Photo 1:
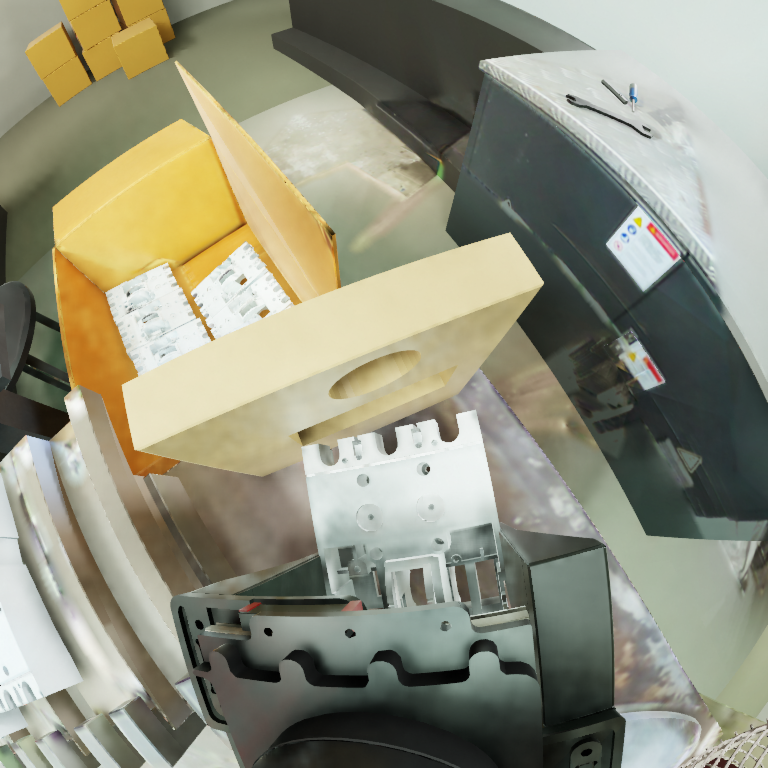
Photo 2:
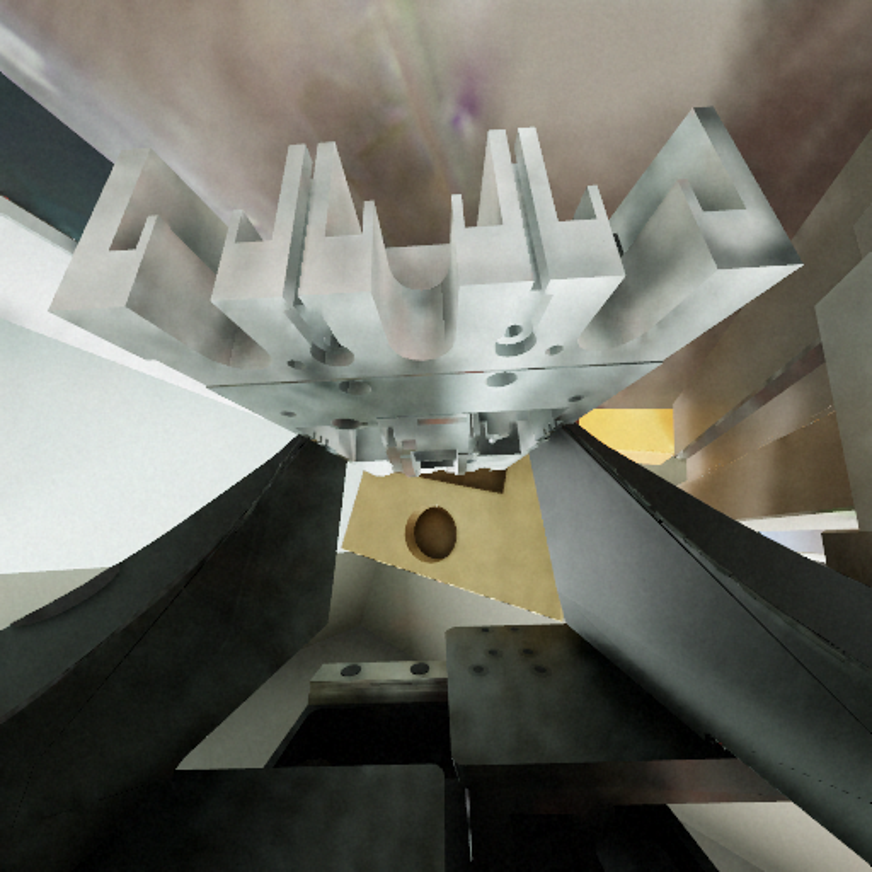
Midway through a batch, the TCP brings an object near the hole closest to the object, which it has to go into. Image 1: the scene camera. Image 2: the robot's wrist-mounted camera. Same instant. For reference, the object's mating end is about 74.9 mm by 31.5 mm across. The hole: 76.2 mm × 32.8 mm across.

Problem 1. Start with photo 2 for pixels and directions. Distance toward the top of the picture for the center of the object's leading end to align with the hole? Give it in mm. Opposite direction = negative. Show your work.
Leading end at (438, 447), hole at (446, 456)
Gap along the axis ≈ 13.1 mm
Pushed straight in, it lands at (443, 452)
Its miss has a component of 4.2 px toward the top of the picture
Scale that way ≈ 1.5 px/mm
Offset = 4.2 / 1.5 = 2.8 mm
Answer: -2.8
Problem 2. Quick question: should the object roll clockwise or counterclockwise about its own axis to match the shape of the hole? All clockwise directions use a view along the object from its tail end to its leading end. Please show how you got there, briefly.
Across its leading end, its midline runs from (376, 450) to (500, 444)
Matched to the hole, that would run from (379, 434) to (500, 460)
So it's rolled about 15° counterclockwise
Answer: clockwise
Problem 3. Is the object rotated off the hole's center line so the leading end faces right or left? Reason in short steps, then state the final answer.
Leading end at (438, 447)
50 mm back along its center line: (435, 419)
If it were straight, that would be at (408, 415)
The difference has a component of 26.4 px right
At about 2.27 px/mm, that's 26.4 / 2.27 = 11.6 mm
Its tail end leans asin(11.6 / 50) = 13° that way, so its leading end points left
Answer: left
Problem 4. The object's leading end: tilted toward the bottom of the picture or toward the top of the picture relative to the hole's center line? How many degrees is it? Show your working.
Leading end at (438, 447)
50 mm back along its center line: (435, 419)
If it were straight, that would be at (408, 415)
The difference has a component of 5.0 px toward the bottom of the picture
At about 2.2 px/mm, that's 5.0 / 2.2 = 2.3 mm
Its tail end leans asin(2.3 / 50) = 3° that way, so its leading end points toward the top of the picture
Answer: up, 3°
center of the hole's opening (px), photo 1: (375, 408)
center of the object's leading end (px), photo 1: (392, 433)
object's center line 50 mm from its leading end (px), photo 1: (412, 544)
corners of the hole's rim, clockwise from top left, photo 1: (287, 436), (458, 364), (445, 386), (302, 446)
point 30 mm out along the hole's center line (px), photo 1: (403, 470)
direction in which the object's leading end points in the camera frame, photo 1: [-0.17, -0.95, 0.27]
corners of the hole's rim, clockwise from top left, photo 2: (400, 425), (511, 440), (503, 494), (387, 471)
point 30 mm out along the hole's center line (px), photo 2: (434, 443)
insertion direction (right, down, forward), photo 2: [0.26, 0.31, 0.91]
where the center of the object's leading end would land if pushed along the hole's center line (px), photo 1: (380, 407)
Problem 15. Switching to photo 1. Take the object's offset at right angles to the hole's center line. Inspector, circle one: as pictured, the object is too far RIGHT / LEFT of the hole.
Right
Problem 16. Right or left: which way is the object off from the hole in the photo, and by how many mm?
Right, 2.4 mm
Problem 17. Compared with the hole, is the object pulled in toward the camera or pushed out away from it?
Pushed out
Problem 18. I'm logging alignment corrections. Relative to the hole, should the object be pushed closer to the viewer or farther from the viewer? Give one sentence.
It should be pushed closer to the viewer.
